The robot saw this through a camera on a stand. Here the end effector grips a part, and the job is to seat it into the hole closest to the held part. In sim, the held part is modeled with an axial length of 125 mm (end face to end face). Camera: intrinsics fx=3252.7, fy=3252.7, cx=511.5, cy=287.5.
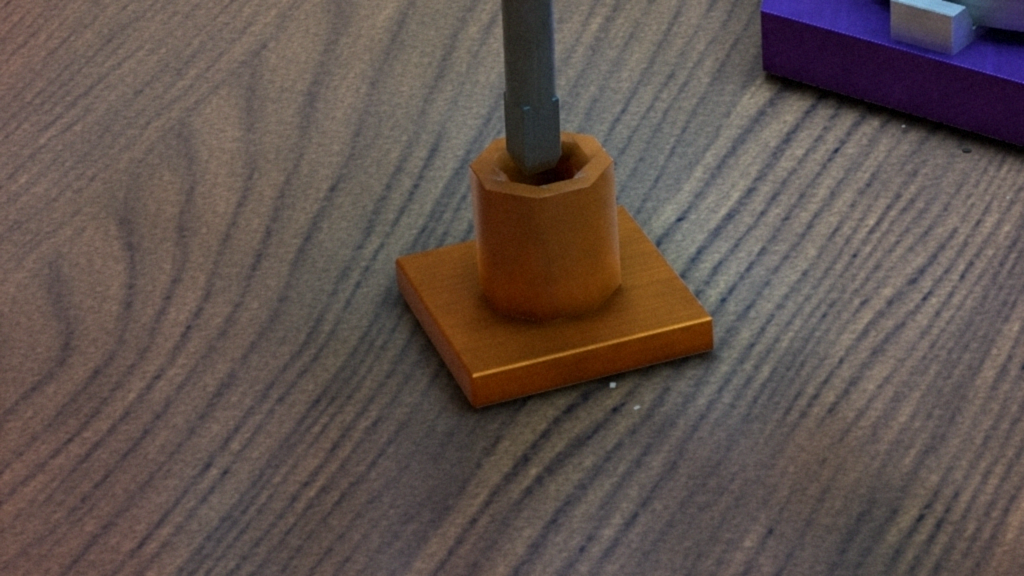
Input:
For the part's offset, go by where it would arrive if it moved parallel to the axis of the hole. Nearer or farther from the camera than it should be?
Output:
nearer

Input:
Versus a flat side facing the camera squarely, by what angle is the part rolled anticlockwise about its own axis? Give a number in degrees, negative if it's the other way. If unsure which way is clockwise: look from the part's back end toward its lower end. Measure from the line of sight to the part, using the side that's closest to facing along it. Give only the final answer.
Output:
28

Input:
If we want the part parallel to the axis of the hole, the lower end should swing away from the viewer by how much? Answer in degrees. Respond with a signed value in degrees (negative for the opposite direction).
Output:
-3

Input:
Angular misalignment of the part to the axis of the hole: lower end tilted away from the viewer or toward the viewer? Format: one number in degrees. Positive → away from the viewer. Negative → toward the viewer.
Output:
3

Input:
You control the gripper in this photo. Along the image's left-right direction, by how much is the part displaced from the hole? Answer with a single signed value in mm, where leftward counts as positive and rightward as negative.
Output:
+1.4 mm

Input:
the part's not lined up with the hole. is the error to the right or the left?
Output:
to the left
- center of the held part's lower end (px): (534, 165)
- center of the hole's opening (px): (541, 162)
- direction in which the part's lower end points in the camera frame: [0.04, 0.83, 0.56]
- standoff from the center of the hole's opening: 0.0011 m
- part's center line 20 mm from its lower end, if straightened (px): (527, 73)
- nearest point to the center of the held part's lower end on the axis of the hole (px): (540, 157)
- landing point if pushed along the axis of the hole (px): (534, 170)
